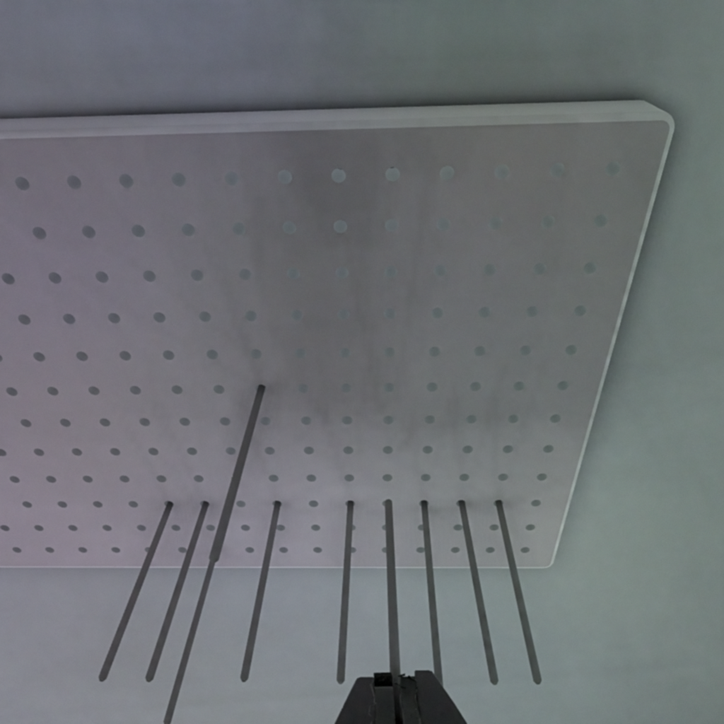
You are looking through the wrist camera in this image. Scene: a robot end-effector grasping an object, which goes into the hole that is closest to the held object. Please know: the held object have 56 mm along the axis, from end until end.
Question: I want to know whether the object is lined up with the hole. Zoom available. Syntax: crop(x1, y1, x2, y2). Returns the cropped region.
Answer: crop(290, 410, 550, 670)
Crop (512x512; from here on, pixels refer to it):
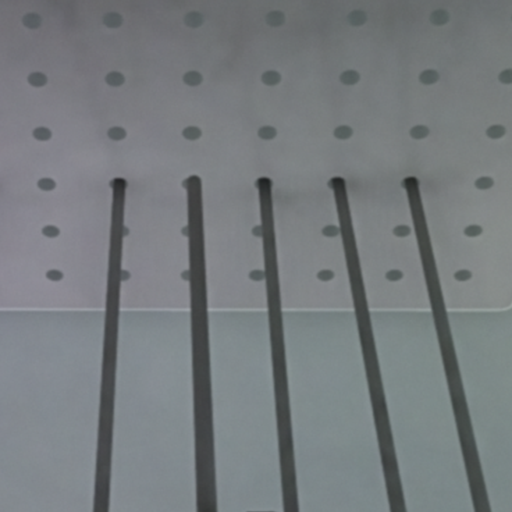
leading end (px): [193, 178]
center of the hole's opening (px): [192, 78]
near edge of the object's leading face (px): [193, 172]
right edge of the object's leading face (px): [201, 178]
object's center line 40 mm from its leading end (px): [205, 475]
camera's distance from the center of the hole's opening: 14.7 cm
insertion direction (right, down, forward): [0.03, -0.57, 0.82]
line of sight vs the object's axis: 37°
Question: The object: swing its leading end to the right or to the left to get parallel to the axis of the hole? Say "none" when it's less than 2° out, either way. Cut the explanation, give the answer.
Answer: none
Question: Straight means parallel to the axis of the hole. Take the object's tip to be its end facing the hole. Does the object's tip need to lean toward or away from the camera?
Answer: It needs to lean toward the camera.
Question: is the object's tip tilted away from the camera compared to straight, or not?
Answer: yes
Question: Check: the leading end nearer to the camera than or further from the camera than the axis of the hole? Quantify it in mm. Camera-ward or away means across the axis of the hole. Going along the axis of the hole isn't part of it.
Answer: further, 0.4 mm
